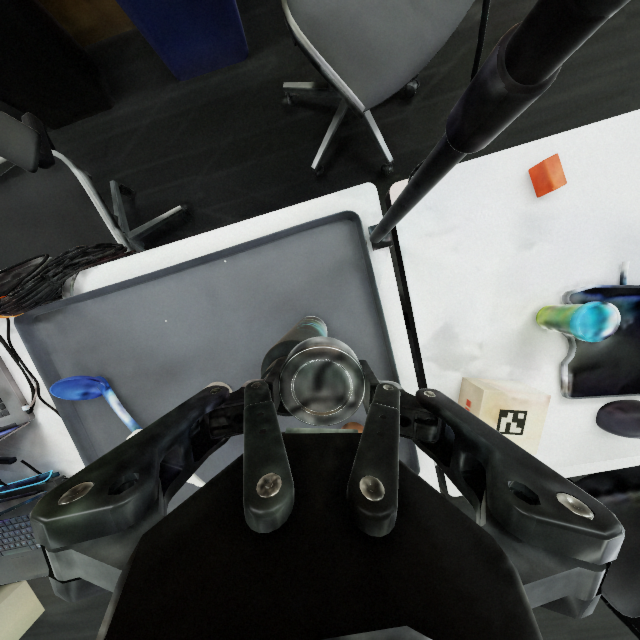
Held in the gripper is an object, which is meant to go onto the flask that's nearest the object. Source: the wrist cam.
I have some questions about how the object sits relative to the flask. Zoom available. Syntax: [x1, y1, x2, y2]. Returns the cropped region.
[180, 260, 430, 510]
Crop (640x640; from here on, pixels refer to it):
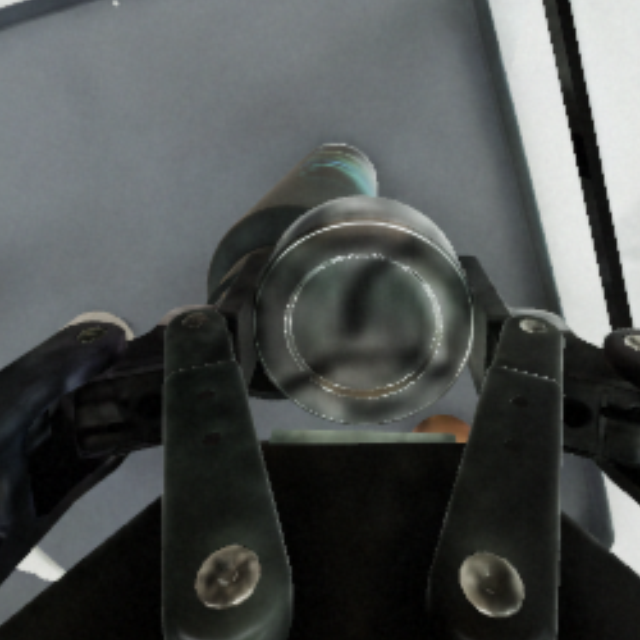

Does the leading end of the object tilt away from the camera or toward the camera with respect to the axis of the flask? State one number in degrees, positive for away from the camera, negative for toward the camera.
-2

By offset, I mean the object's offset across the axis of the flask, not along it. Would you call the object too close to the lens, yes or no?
Yes

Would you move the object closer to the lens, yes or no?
No

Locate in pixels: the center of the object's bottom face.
(363, 288)

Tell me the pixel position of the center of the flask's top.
(270, 335)

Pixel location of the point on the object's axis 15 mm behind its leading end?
(363, 314)

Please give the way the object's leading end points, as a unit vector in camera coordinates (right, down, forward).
[0.02, -0.18, 0.98]

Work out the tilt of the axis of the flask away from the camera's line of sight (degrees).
31

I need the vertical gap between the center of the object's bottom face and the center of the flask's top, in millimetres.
17.0

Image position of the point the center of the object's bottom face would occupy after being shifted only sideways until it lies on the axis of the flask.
(258, 364)

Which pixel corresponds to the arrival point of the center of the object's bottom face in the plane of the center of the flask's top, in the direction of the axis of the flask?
(365, 266)
